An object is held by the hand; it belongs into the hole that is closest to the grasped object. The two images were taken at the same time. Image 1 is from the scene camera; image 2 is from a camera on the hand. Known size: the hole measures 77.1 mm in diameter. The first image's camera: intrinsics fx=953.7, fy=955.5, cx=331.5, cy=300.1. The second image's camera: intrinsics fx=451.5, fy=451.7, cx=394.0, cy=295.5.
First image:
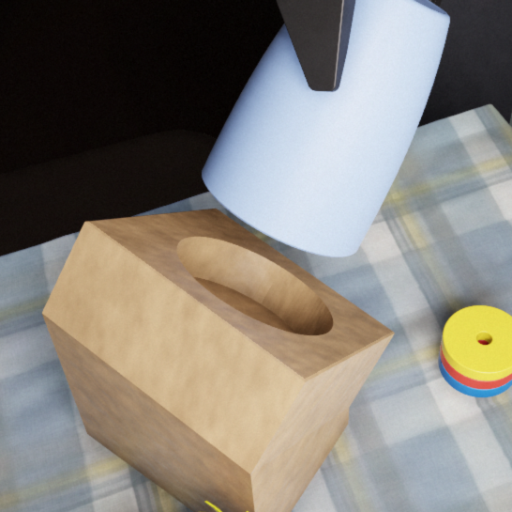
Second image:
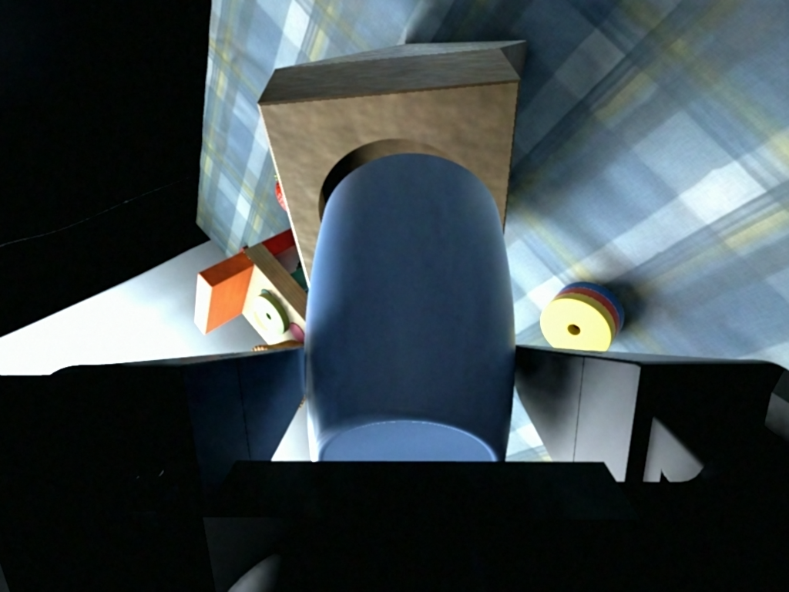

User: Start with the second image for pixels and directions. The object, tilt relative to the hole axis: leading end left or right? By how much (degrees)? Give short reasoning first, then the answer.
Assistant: Leading end at x=410, y=234
50 mm back along its center line: x=409, y=317
If it were straight, that would be at x=417, y=316
The difference has a component of 8.4 px left
At about 2.81 px/mm, that's 8.4 / 2.81 = 3.0 mm
Its back end leans asin(3.0 / 50) = 3° that way, so its leading end points right
So: 3° right
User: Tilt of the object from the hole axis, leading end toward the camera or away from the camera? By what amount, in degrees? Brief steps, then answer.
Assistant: Leading end at x=410, y=234
50 mm back along its center line: x=409, y=317
If it were straight, that would be at x=417, y=316
The difference has a component of 0.3 px away from the camera
At about 1.96 px/mm, that's 0.3 / 1.96 = 0.2 mm
Its back end leans asin(0.2 / 50) = 0° that way
So: 0°
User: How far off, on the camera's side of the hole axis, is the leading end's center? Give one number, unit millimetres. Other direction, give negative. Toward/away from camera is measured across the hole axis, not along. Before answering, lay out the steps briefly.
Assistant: The second image: leading end at x=410, y=234, hole at x=395, y=212
The first image: leading end at x=280, y=210, hole at x=256, y=284
Let g be the gap along the axis, d the offset away from the second image's camera, and s the offset to the right in the second image
s ≈ 6.3 mm
In the second image it looks 9.6 mm out along the axis: 0.54 g + 0.84 d - 0.02 s = 9.6
In the first image it looks 33.5 mm out along the axis: 0.94 g - 0.11 d + 0.32 s = 33.5
Solving: g = 32.4 mm, d = -9.3 mm
So: 9.3
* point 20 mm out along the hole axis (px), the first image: x=277, y=246
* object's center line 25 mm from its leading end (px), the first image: x=306, y=161
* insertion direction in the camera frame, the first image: [-0.48, 0.82, 0.31]
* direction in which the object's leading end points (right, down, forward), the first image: [-0.46, 0.81, 0.37]
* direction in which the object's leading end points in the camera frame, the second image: [0.03, -0.69, 0.73]
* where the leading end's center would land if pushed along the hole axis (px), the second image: x=407, y=195
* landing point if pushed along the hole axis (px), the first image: x=247, y=271
